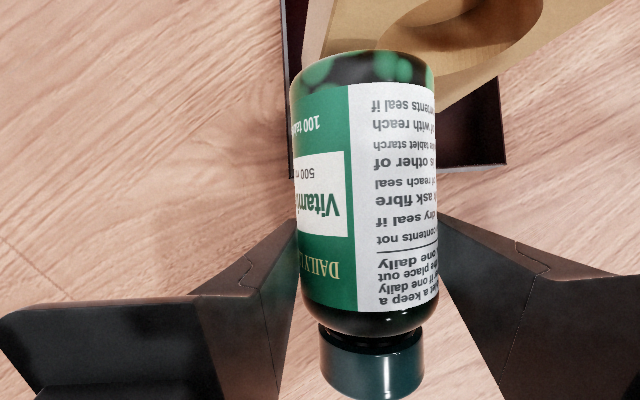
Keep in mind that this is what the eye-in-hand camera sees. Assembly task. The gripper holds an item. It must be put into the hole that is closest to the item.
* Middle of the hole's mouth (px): [448, 42]
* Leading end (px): [358, 76]
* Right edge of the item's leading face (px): [426, 64]
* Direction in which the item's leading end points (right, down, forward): [-0.05, -1.00, -0.06]

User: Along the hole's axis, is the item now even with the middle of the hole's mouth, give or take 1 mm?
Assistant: No
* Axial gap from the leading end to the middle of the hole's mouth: 7.4 mm

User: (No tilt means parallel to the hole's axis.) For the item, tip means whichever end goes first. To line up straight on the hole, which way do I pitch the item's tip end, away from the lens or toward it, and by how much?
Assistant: Away from the lens, 5°

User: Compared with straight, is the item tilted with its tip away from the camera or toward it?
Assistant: It's tilted with its tip toward the camera.

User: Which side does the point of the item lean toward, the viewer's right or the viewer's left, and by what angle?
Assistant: The viewer's right, 3°
